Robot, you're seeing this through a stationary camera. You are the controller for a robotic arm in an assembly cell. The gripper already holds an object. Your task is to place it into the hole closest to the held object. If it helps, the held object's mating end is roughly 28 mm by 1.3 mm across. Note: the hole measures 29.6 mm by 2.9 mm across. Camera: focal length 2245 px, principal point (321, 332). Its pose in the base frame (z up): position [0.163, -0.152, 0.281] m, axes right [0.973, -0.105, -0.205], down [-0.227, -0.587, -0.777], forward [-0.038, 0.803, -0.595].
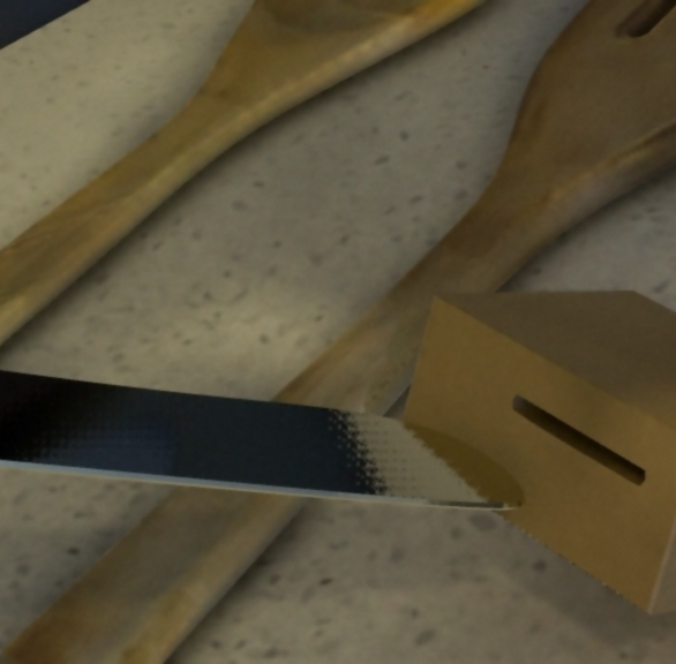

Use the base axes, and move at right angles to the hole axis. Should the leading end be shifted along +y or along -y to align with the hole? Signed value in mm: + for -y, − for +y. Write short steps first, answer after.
Move toward the bottom of the picture ≈ -3.2 mm, along [-0.15, -0.64, -0.75]
Move to the far side ≈ -0.1 mm, along [-0.67, 0.62, -0.40]
y: -3.2 × -0.64 + -0.1 × 0.62 = 2.0 mm
Answer: -2.0

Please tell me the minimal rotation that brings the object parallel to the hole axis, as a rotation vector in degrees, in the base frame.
[4, -6, 0]

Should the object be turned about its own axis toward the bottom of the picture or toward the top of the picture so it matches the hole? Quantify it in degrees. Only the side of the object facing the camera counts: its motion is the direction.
4 deg up

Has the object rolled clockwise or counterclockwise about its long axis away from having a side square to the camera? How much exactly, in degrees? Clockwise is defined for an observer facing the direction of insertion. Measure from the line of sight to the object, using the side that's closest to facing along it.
26 deg clockwise

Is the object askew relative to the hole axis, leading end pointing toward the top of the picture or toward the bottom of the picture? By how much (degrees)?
6 deg down

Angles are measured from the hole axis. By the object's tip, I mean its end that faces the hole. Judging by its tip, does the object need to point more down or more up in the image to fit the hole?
up

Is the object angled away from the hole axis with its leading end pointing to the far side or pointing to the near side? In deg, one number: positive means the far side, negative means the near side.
+4

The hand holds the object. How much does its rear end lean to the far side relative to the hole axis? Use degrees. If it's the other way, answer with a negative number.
-4
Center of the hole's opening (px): (576, 439)
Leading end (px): (499, 467)
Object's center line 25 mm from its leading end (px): (380, 457)
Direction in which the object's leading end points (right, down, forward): [0.72, 0.09, 0.68]
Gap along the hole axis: 16.9 mm
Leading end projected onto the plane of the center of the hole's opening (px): (578, 460)
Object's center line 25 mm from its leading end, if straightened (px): (372, 477)
